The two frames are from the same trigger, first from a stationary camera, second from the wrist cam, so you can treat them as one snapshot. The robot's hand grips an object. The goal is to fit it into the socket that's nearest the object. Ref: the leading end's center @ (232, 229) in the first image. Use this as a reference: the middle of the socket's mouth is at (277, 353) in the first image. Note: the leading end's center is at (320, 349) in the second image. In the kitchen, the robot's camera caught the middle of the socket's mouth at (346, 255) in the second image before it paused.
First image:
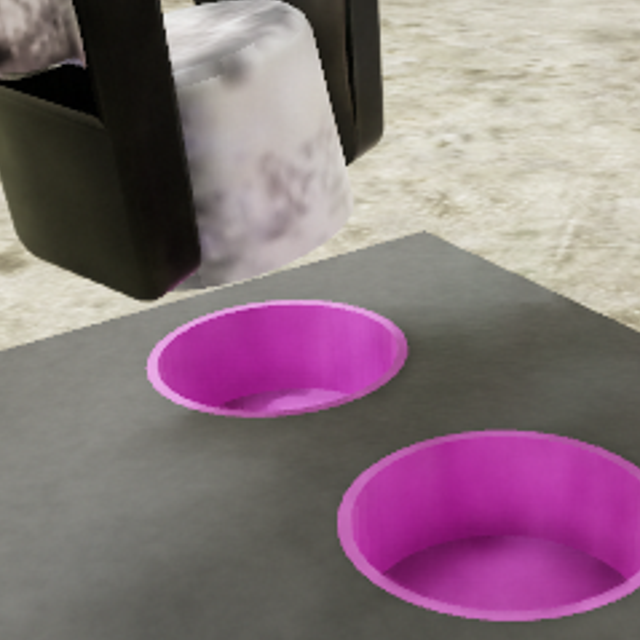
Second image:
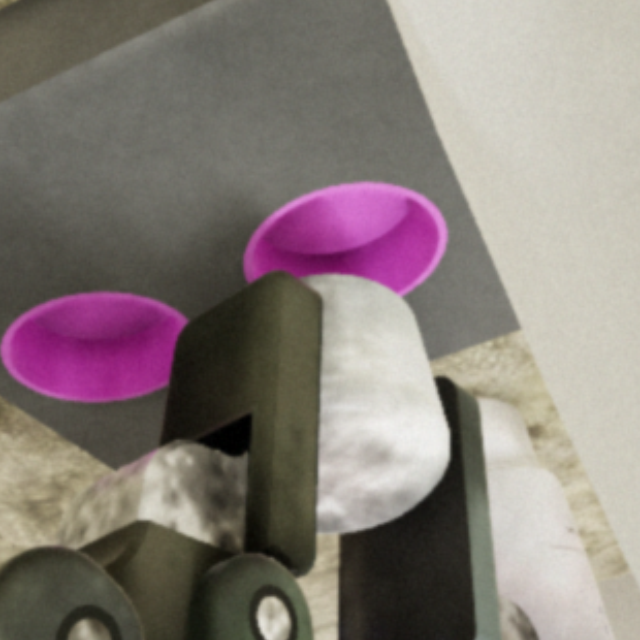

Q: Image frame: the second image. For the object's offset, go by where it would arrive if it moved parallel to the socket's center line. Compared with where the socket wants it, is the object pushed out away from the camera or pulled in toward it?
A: Pulled in
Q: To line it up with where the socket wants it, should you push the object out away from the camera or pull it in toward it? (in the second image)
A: Push out
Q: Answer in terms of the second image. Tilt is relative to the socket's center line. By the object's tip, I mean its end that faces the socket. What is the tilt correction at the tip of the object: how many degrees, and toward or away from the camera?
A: 11° toward the camera
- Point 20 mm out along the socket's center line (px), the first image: (263, 203)
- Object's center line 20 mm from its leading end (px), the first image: (179, 57)
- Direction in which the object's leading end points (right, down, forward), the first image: [0.22, 0.81, 0.54]
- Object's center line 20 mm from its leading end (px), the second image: (340, 462)
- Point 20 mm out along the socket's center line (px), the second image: (370, 358)
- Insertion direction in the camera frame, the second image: [-0.15, -0.76, 0.64]
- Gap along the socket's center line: 20 mm
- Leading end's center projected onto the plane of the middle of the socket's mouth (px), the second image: (299, 244)
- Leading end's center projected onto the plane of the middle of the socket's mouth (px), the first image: (249, 383)
